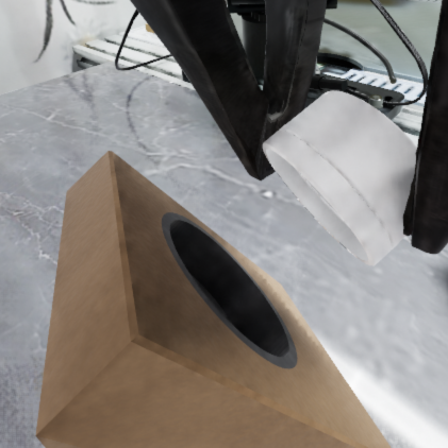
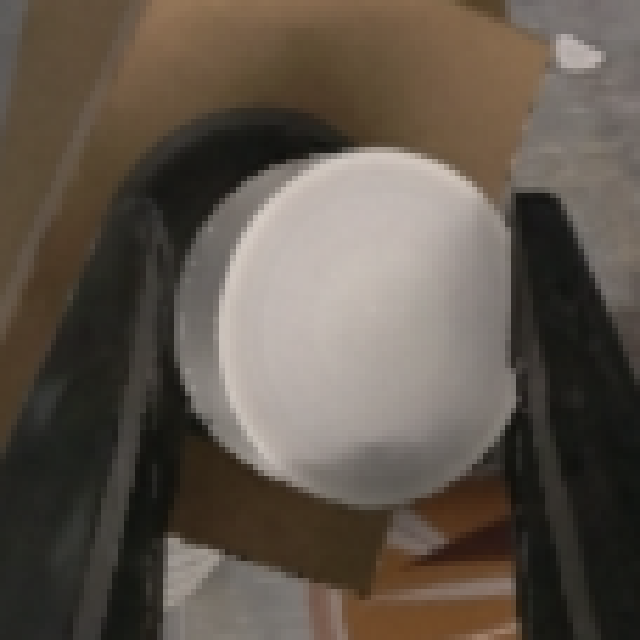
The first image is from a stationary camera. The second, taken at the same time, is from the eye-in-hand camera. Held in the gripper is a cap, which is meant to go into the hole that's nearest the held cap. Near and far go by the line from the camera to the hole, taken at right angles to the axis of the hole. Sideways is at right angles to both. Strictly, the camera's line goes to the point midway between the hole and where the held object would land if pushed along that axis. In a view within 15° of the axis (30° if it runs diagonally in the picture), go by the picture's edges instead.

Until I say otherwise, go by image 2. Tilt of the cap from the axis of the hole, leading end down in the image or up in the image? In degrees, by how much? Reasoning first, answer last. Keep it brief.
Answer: Leading end at [325, 314]
10 mm back along its center line: [358, 318]
If it were straight, that would be at [357, 330]
The difference has a component of 11.5 px up in the image
At about 11.17 px/mm, that's 11.5 / 11.17 = 1.0 mm
Its tail end leans asin(1.0 / 10) = 6° that way, so its leading end points down in the image
Answer: 6° down
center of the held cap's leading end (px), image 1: [312, 203]
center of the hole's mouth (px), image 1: [229, 281]
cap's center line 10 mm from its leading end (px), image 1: [349, 170]
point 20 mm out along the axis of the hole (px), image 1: [299, 211]
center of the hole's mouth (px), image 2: [255, 270]
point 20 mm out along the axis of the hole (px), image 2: [302, 293]
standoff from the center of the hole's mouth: 23.1 mm
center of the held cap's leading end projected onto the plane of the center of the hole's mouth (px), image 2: [267, 284]
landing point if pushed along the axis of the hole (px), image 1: [230, 285]
